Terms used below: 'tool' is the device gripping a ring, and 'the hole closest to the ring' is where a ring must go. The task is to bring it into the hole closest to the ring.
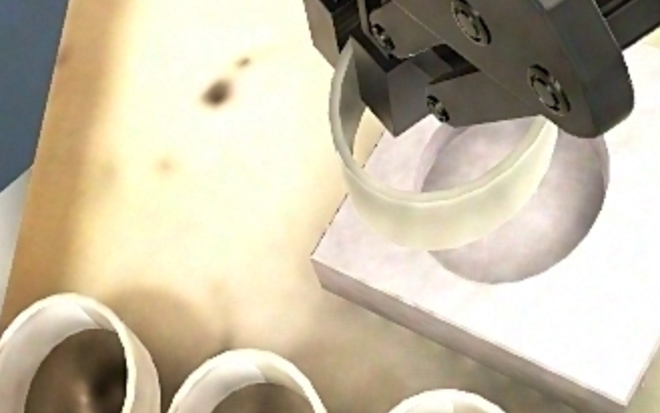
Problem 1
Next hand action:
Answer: Shift the ring 8.3 mm right and 6.3 mm to the far side. Then slide it straight in.
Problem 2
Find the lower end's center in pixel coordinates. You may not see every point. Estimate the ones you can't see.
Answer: (447, 138)
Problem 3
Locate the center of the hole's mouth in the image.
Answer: (508, 181)
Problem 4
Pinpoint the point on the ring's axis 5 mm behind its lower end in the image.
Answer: (446, 123)
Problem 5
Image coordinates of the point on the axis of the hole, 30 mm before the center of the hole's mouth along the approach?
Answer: (509, 100)
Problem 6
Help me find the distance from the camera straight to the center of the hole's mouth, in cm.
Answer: 22.3 cm
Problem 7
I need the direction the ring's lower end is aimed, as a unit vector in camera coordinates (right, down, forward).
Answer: [0.34, 0.34, 0.88]
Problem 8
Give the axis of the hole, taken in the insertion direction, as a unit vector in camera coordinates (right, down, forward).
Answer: [0.34, 0.33, 0.88]
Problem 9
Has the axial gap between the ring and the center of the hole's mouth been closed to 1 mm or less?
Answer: No
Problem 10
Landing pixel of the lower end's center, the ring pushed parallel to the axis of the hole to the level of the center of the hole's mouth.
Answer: (454, 219)
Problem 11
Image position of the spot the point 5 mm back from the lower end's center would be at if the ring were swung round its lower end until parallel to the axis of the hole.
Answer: (446, 123)
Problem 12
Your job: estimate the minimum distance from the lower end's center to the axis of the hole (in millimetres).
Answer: 10.5 mm
